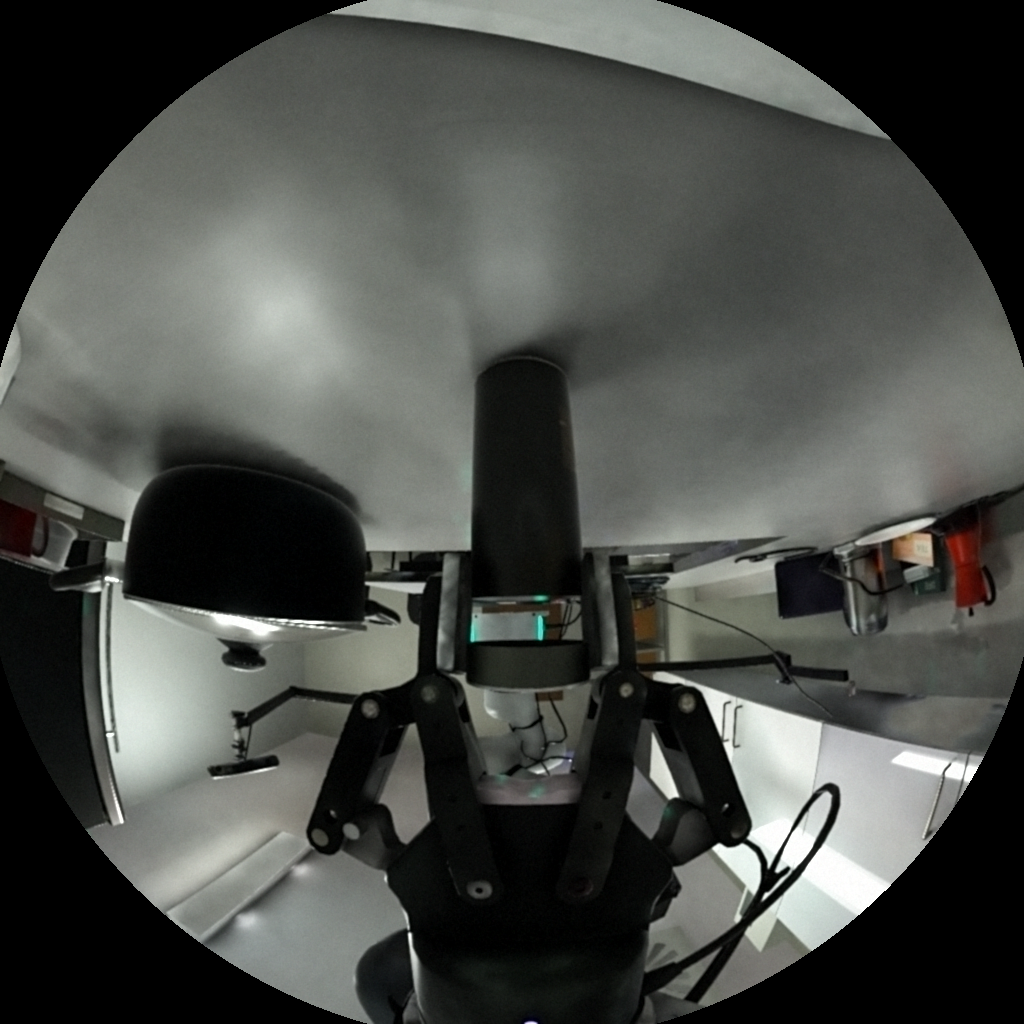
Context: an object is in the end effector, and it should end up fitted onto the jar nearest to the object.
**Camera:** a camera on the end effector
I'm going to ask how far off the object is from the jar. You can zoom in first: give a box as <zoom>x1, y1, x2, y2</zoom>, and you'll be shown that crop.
<zoom>390, 500, 660, 770</zoom>
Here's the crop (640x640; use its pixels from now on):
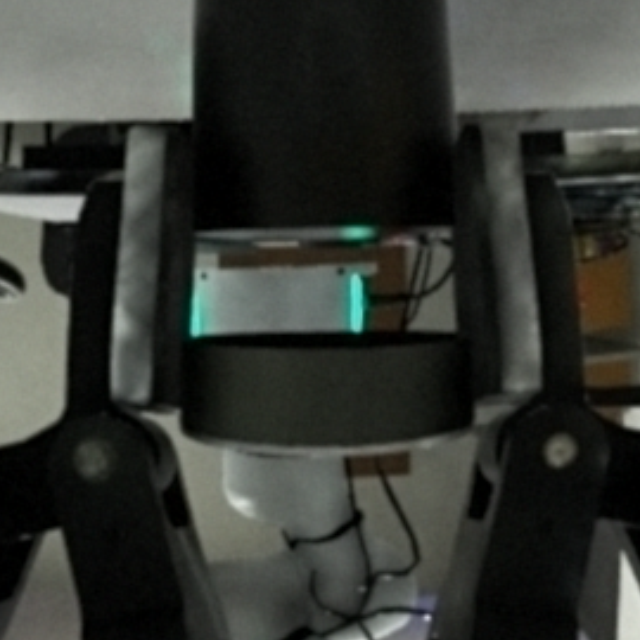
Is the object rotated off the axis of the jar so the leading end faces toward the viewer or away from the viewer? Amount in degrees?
1 deg away
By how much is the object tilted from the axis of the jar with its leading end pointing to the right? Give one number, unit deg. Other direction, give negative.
+1
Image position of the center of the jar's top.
[326, 234]
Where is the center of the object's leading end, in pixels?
[326, 338]
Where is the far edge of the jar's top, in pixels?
[326, 238]
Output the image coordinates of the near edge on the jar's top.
[326, 228]
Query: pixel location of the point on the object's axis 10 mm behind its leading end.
[326, 409]
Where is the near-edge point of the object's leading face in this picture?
[326, 349]
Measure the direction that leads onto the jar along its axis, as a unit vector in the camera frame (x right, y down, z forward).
[-0.02, -0.96, 0.27]
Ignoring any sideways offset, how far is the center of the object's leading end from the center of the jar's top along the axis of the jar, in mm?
14.8 mm
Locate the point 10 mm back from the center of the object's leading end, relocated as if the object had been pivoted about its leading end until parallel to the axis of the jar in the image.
[327, 408]
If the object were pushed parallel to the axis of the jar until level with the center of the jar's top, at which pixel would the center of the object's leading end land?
[324, 232]
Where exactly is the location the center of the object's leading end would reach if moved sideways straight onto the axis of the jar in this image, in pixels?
[328, 333]
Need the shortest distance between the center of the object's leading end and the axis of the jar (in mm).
9.6
